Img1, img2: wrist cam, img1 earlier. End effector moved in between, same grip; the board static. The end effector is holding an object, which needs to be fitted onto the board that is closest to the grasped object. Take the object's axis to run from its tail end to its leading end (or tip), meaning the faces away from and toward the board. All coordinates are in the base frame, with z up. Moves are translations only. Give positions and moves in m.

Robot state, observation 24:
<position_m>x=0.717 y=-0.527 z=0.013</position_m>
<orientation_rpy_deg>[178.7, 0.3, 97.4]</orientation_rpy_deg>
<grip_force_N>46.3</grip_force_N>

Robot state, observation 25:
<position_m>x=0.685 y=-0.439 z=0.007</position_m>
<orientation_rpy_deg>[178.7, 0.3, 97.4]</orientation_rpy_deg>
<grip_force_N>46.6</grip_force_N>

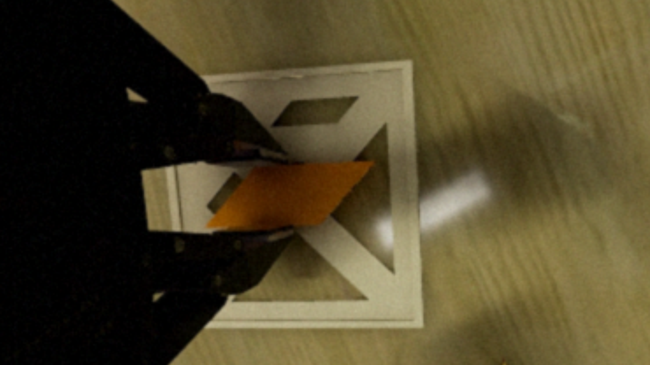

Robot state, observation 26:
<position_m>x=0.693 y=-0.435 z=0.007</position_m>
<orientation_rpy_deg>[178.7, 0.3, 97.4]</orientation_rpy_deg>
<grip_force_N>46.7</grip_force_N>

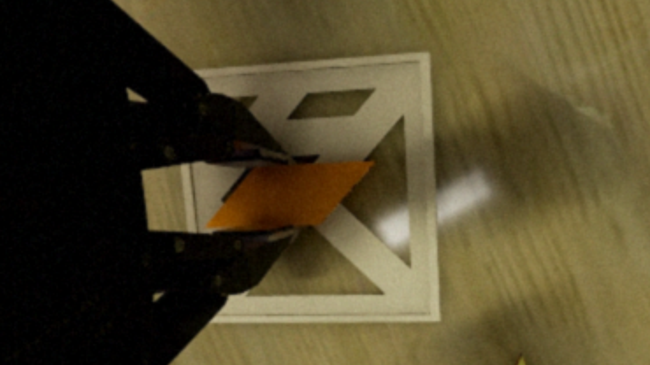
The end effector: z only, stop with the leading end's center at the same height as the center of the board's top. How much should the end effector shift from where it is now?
x=0.000 y=0.000 z=-0.003
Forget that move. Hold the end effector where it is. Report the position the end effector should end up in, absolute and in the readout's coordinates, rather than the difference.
x=0.693 y=-0.435 z=0.007
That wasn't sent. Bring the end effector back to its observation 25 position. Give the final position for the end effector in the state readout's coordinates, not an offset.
x=0.685 y=-0.439 z=0.007
